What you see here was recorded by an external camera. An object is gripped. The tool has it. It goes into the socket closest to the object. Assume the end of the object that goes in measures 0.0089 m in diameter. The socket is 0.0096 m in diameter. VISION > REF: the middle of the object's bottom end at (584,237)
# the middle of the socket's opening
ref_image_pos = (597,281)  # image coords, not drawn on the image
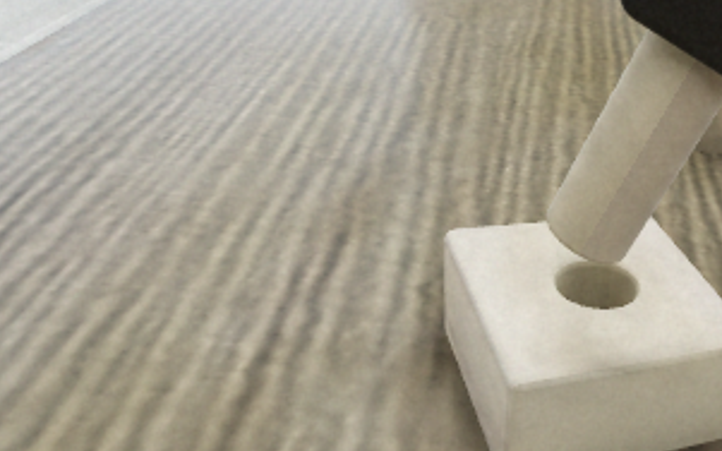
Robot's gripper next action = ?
Tilt the object's tail end 22 deg left, pivoting on its lower end. Move the object 1.9 mm right and 9.2 mm farther from the camera. Then push it straight in.
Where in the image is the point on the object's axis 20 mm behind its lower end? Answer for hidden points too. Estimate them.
(689,64)
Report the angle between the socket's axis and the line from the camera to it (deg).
57 deg
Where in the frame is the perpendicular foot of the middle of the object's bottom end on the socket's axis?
(608,197)
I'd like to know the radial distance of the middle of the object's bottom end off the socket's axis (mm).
9.4 mm
